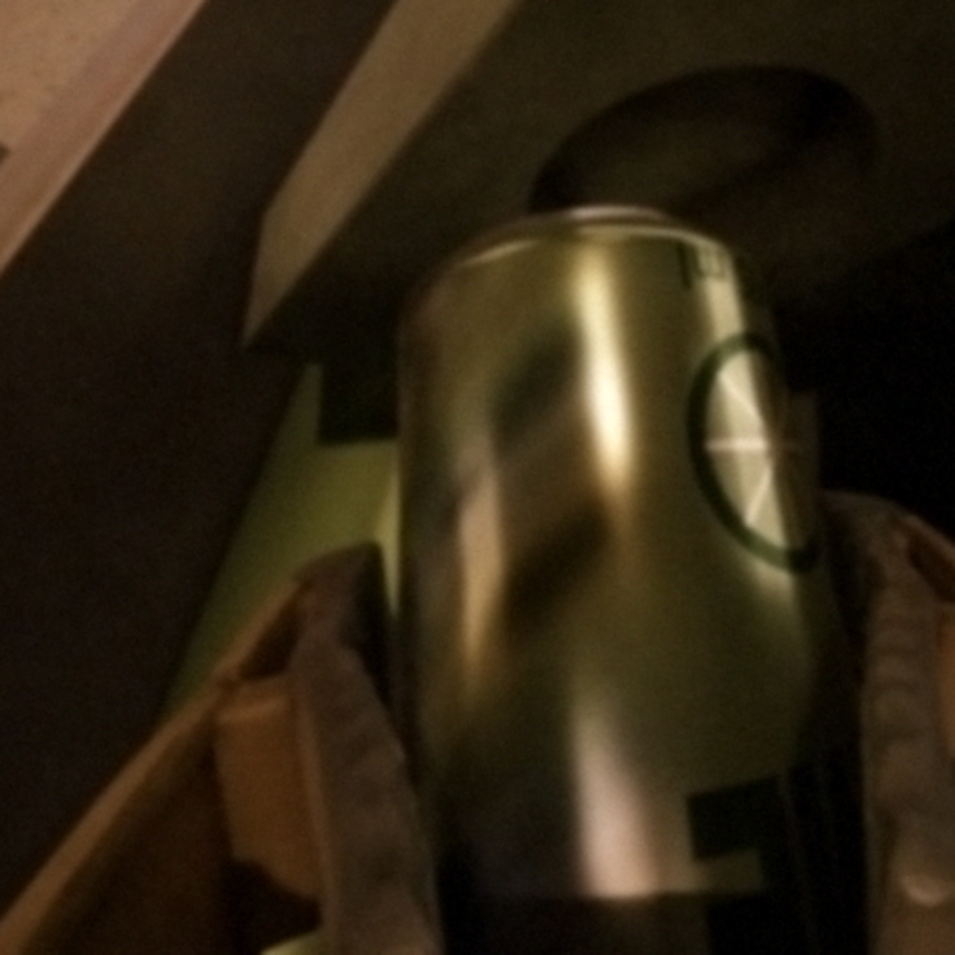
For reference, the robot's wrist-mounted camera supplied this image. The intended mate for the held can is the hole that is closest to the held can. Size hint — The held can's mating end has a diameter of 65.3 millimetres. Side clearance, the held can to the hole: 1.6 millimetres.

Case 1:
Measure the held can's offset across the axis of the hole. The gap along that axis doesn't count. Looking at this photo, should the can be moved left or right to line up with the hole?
It should be moved right.
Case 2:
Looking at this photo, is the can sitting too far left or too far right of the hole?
It's sitting too far left.
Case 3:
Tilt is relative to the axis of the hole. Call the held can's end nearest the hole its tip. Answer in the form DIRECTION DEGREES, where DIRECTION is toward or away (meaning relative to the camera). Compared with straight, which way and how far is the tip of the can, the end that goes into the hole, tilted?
toward 8.6
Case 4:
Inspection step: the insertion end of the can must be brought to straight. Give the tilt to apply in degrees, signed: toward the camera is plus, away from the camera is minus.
-8.6°
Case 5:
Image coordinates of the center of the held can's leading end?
x=576, y=267
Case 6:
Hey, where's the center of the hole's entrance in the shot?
x=697, y=205
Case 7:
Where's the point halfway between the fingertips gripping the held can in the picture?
x=603, y=541
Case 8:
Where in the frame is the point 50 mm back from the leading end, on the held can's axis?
x=607, y=551
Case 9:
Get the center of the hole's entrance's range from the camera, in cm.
12.7 cm
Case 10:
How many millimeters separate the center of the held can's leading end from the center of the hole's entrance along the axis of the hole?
11.2 mm
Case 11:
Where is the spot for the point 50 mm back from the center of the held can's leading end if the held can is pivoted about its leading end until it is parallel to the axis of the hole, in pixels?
x=614, y=548
